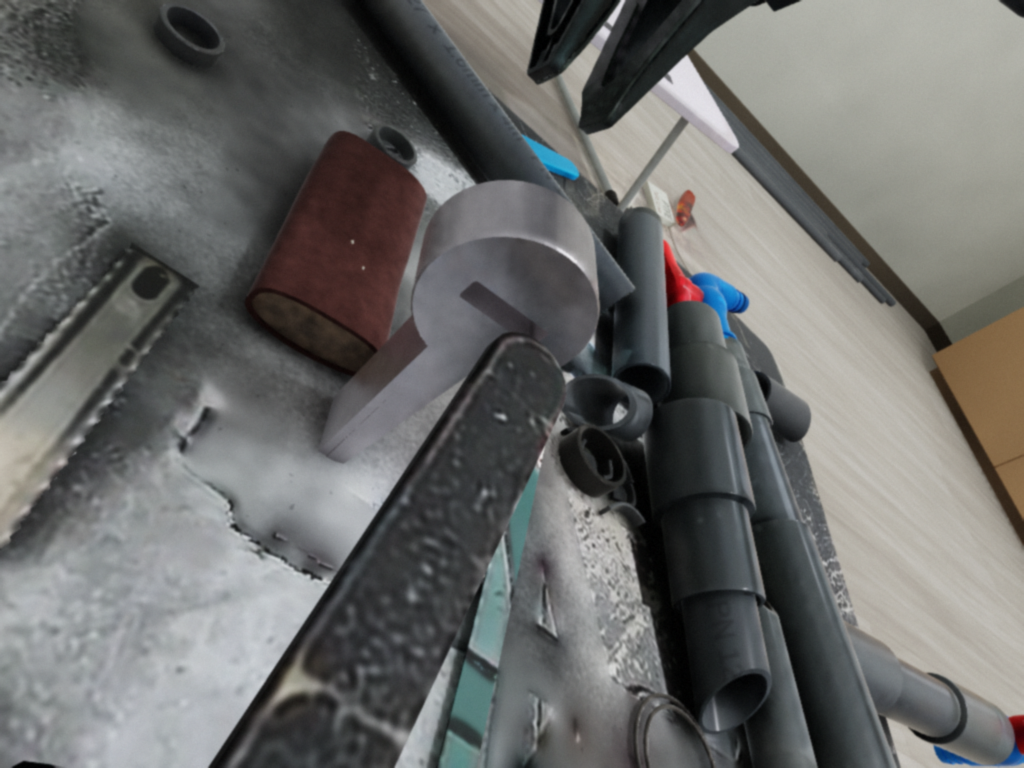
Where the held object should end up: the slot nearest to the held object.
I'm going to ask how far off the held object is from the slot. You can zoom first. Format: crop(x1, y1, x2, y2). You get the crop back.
crop(230, 230, 750, 750)
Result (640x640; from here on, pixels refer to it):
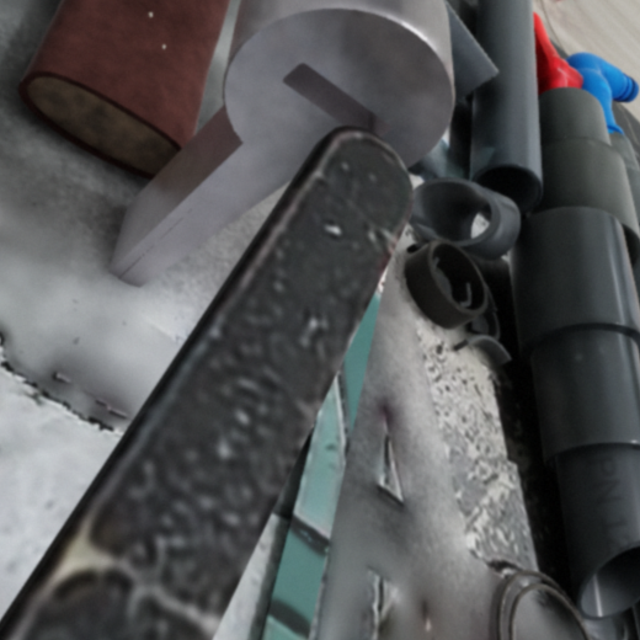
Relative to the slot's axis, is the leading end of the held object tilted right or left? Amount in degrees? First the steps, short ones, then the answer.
Leading end at [381, 147]
50 mm back along its center line: [264, 356]
If it were straight, that would be at [379, 401]
The difference has a component of 115.9 px left
At about 7.46 px/mm, that's 115.9 / 7.46 = 15.5 mm
Its back end leans asin(15.5 / 50) = 18° that way, so its leading end points right
Answer: 18° right
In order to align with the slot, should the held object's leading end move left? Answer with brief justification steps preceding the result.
Leading end at [381, 147], slot at [338, 104]
Gap along the axis ≈ 8.0 mm
Pushed straight in, it lands at [382, 117]
Its miss has a component of 44.3 px right
Scale that way ≈ 5.53 px/mm
Offset = 44.3 / 5.53 = 8.0 mm
Answer: Yes
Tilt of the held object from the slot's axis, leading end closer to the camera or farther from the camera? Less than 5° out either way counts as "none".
Farther
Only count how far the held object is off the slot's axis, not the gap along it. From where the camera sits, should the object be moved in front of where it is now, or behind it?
in front
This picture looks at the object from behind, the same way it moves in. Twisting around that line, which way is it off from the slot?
Counterclockwise.
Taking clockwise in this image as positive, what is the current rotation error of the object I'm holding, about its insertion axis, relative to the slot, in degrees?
-3°
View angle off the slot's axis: 40°
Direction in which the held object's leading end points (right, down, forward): [0.34, -0.59, 0.73]
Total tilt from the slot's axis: 19°
